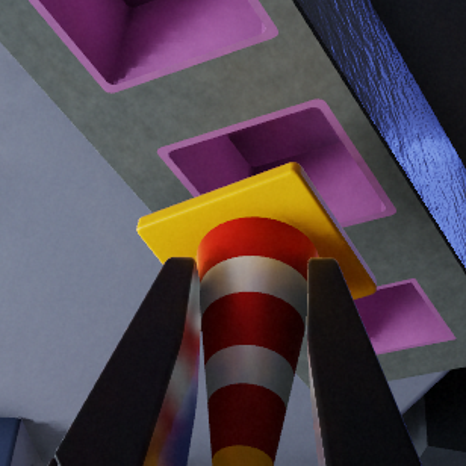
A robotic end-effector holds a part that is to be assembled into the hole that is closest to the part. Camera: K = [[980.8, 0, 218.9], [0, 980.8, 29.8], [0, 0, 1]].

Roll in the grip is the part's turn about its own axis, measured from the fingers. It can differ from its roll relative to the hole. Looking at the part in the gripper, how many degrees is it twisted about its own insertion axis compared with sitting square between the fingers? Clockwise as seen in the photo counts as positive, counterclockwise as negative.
-25°
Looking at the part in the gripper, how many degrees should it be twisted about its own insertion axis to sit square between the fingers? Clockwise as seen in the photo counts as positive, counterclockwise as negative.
25°
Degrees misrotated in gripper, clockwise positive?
-25°
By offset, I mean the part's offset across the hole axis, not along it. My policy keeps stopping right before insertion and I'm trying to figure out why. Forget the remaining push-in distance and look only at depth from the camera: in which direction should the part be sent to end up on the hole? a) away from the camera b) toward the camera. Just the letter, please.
a
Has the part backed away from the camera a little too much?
No
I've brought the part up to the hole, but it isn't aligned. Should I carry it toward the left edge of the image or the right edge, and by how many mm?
The right edge, 2.5 mm
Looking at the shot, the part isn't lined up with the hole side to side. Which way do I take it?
Right
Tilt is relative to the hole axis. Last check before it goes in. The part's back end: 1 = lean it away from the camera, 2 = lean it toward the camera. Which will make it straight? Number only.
1
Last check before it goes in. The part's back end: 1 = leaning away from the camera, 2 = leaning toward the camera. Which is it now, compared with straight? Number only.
2
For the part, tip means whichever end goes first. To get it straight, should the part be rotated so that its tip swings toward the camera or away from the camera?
Toward the camera
